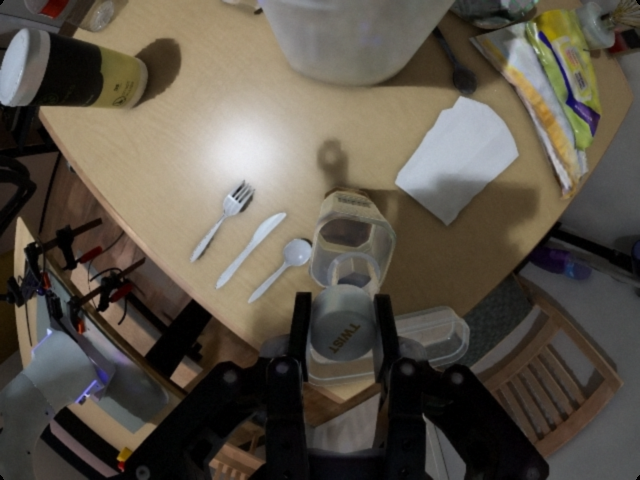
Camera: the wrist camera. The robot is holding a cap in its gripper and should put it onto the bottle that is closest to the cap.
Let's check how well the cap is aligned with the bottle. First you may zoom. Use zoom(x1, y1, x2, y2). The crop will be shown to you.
zoom(280, 230, 430, 380)
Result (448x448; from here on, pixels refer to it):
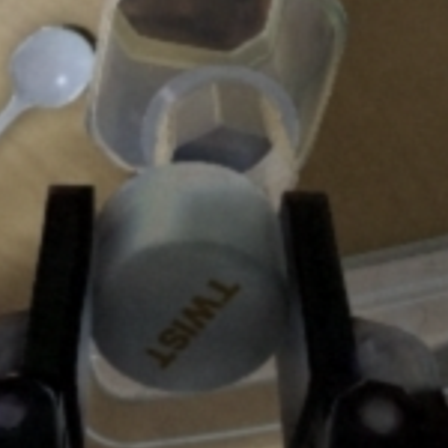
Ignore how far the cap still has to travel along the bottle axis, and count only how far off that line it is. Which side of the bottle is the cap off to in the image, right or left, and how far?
Left, 8 mm
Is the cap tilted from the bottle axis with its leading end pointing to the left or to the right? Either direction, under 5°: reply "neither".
neither
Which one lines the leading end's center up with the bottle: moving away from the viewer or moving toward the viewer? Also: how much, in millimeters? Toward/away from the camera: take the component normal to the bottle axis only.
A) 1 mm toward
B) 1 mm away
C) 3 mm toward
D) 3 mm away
C
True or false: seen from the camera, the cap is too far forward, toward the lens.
False
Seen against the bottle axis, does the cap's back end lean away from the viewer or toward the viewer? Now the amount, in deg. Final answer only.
1° toward
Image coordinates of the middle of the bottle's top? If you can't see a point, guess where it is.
(225, 185)
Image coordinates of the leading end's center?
(186, 244)
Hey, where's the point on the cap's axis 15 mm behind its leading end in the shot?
(187, 297)
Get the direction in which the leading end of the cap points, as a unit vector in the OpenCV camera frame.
[0.06, -0.30, 0.95]
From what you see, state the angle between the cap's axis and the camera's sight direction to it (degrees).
33
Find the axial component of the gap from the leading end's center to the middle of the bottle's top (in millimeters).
15
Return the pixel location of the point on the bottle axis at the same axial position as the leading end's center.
(230, 228)
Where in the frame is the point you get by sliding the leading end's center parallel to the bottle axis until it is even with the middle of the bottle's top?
(185, 200)
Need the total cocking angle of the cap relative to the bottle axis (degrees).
1
